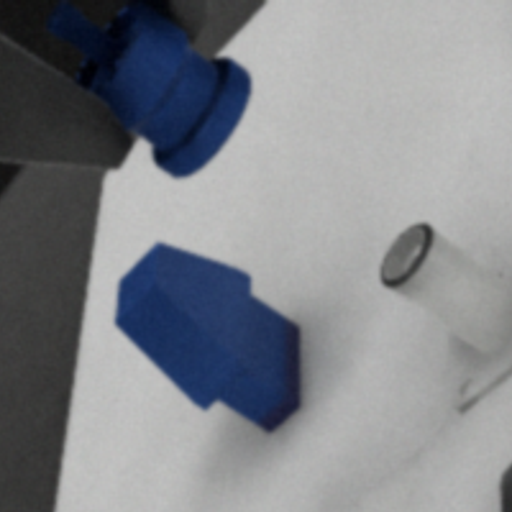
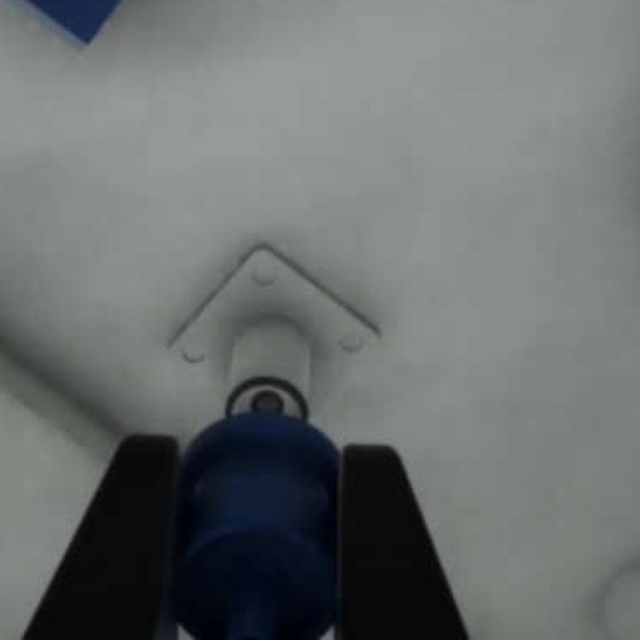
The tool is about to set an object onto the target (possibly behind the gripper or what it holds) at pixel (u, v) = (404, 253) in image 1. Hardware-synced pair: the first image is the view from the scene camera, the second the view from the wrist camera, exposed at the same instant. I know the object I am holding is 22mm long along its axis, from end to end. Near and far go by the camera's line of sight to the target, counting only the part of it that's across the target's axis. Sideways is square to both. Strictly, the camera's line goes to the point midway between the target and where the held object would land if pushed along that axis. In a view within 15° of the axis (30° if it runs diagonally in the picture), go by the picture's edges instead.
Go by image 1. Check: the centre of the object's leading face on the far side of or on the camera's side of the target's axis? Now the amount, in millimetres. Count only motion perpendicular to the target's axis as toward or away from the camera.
far side, 8 mm

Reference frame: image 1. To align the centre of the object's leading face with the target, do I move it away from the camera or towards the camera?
towards

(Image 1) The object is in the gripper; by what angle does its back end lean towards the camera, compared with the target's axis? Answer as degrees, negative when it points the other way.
1
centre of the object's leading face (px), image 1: (212, 126)
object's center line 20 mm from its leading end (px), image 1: (70, 24)
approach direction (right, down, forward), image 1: [0.80, 0.47, 0.39]
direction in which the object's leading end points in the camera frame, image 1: [0.79, 0.47, 0.40]
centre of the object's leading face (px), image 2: (262, 482)
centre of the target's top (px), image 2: (266, 416)
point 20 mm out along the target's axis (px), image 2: (256, 526)
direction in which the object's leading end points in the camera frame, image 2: [0.06, -0.41, 0.91]
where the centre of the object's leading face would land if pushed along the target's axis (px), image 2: (274, 348)
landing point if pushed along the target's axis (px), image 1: (378, 241)
